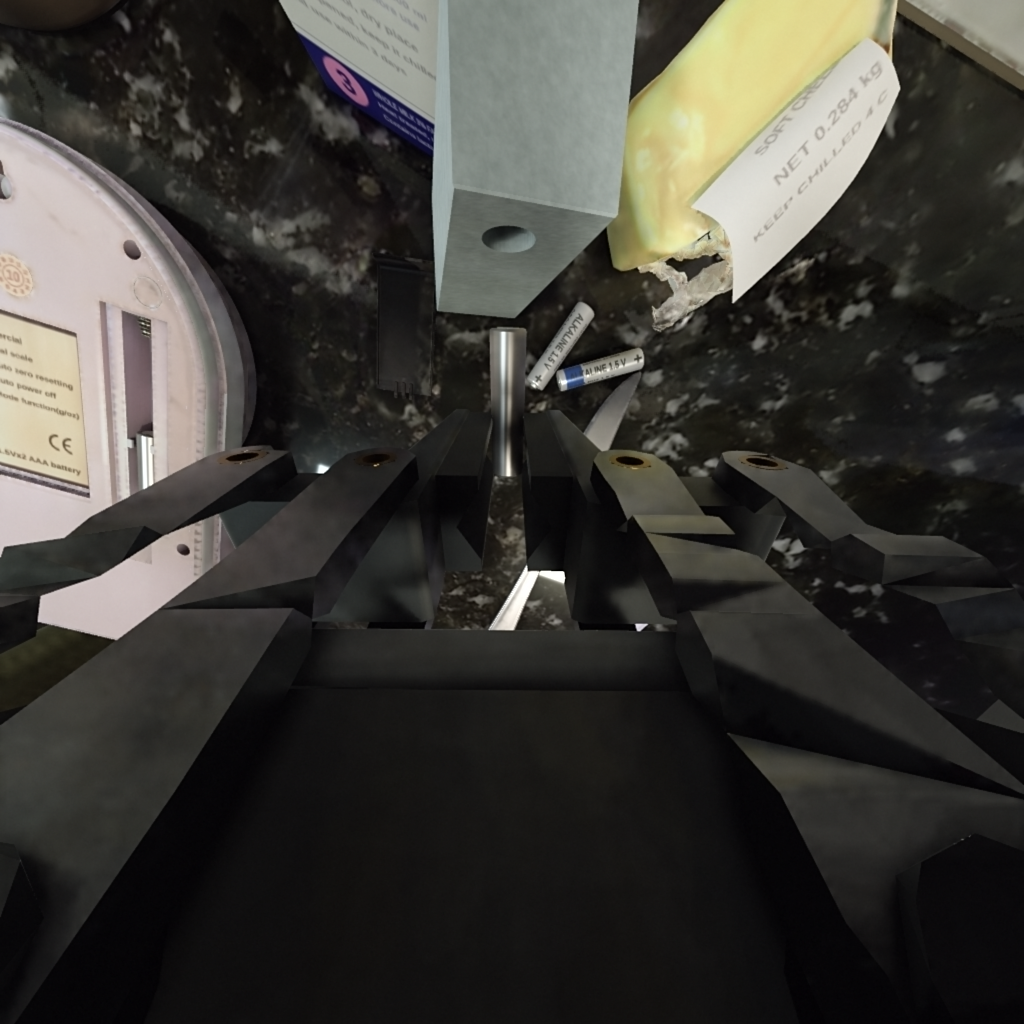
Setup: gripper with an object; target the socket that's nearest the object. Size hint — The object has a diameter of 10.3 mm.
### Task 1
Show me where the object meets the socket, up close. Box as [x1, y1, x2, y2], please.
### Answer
[330, 70, 690, 430]
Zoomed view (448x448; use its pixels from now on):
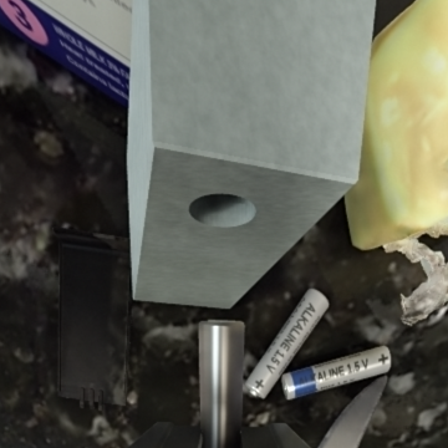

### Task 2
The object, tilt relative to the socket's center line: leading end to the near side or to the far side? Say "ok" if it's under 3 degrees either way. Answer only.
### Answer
near side

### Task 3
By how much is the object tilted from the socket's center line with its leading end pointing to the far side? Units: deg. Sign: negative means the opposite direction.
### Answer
-12

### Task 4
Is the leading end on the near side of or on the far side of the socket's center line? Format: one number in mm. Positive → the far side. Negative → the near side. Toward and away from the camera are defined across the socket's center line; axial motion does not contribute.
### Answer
-6.7

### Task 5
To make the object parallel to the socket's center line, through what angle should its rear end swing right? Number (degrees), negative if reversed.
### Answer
-1
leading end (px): (221, 320)
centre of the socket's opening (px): (222, 211)
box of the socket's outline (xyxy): [188, 193, 255, 227]
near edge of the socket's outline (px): (222, 193)
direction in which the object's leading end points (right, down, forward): [0.01, -0.86, -0.50]
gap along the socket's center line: 22.9 mm
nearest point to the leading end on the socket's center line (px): (220, 327)
